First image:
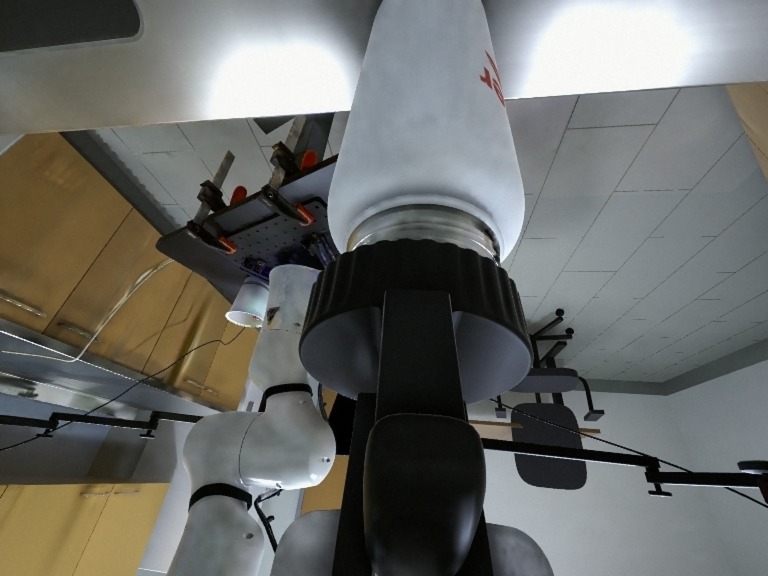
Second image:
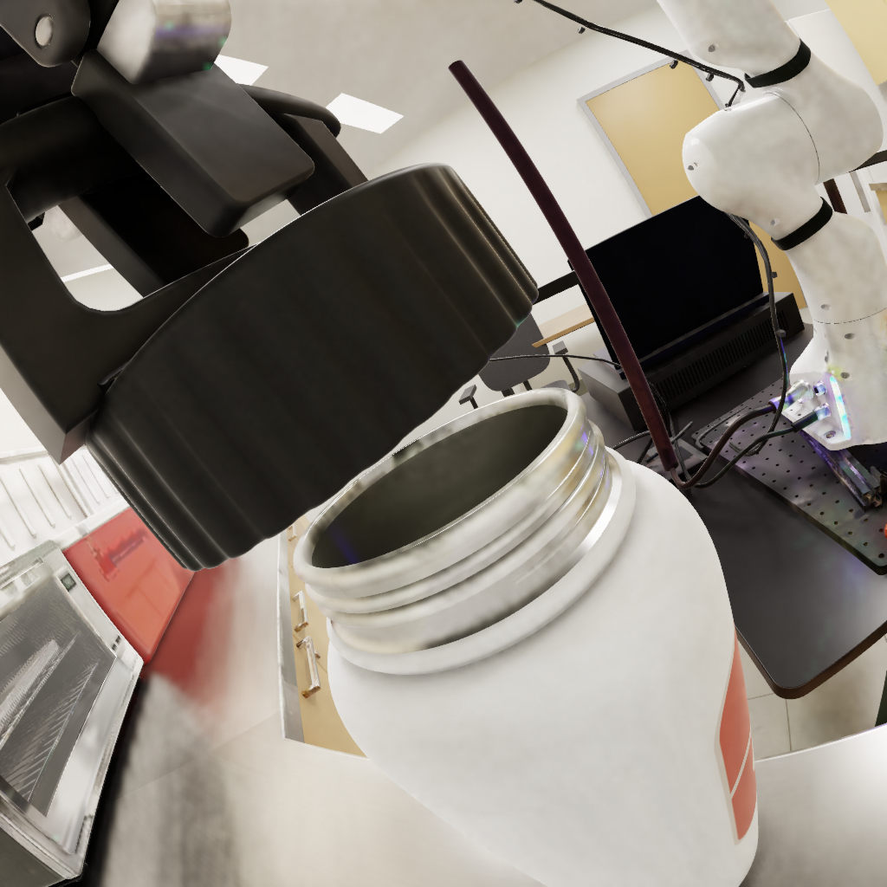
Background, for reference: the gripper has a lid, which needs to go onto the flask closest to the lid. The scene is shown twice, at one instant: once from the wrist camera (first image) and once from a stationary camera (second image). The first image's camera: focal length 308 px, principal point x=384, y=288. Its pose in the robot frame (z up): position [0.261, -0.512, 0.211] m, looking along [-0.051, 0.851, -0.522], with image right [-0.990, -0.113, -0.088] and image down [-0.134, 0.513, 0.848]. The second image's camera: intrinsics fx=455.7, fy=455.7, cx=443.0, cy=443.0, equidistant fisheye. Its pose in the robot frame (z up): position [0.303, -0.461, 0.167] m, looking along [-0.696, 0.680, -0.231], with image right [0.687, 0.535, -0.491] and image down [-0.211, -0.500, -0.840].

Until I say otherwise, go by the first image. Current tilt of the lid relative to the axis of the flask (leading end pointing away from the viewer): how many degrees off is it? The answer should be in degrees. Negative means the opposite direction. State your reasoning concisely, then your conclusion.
If it were straight, the lid would be seen about 63° from end-on
It's seen about 54° from end-on
Its tail end leans 63 - 54 = 9° toward the viewer, so its leading end points away from the viewer
Answer: 9

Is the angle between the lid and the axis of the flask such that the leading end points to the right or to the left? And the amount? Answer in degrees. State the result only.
Left, 1°

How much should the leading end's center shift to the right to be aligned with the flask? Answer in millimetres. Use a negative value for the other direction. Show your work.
Leading end at x=411, y=311, flask at x=419, y=289
Gap along the axis ≈ 17.3 mm
Pushed straight on, it lands at x=413, y=270
Its miss has a component of 6.9 px to the left
Scale that way ≈ 2.55 px/mm
Offset = 6.9 / 2.55 = 2.7 mm
Answer: 2.7

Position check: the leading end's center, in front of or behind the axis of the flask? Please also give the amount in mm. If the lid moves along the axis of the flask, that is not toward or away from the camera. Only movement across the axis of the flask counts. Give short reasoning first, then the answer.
The first image: leading end at x=411, y=311, flask at x=419, y=289
The second image: leading end at x=349, y=414, flask at x=427, y=467
Let g be the gap along the axis, d the offset away from the first image's camera, and s the offset to the right in the first image
s ≈ -2.7 mm
In the first image it looks 7.7 mm out along the axis: 0.85 g + 0.52 d + 0.01 s = 7.7
In the second image it looks -6.3 mm across the axis (right is positive): 0.62 d - 0.78 s = -6.3
Solving: g = 17.4 mm, d = -13.6 mm
Answer: In front, 13.6 mm
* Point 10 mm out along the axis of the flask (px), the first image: x=419, y=311
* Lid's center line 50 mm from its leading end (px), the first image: x=406, y=479
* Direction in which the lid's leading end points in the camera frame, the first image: [0.09, -0.76, 0.64]
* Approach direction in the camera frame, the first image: [0.09, -0.85, 0.52]
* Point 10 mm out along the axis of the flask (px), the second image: x=400, y=423
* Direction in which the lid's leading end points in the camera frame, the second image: [0.55, 0.76, 0.34]
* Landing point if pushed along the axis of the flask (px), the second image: x=405, y=503
